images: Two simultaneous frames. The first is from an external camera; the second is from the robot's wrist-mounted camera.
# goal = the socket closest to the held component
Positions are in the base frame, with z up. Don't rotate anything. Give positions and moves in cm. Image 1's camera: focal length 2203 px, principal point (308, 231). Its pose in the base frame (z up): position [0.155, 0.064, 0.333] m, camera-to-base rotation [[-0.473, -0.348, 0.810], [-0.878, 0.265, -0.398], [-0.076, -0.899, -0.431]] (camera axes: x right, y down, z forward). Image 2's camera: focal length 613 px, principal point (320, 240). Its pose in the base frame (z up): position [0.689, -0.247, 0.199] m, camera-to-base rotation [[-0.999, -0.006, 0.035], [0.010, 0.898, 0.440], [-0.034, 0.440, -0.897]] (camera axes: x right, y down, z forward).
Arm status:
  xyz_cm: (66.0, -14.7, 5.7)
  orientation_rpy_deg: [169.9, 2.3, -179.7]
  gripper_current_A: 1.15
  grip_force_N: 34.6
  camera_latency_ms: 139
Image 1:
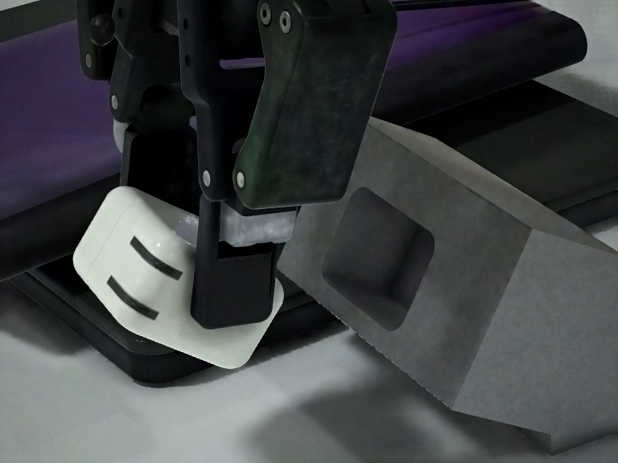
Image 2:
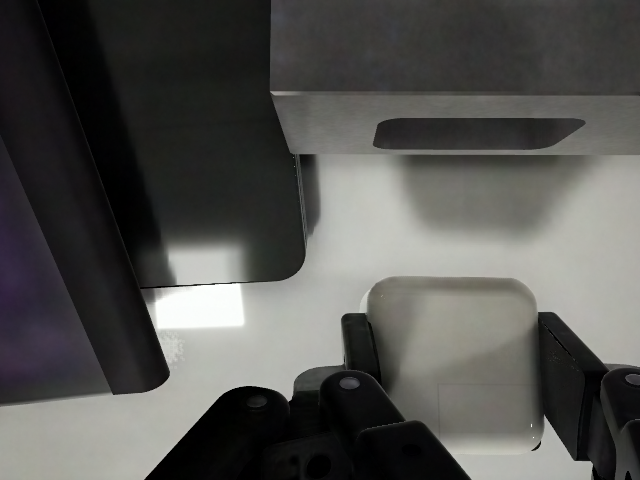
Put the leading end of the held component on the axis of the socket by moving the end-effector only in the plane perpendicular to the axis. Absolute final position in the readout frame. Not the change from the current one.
(65.7, -15.9, 7.8)
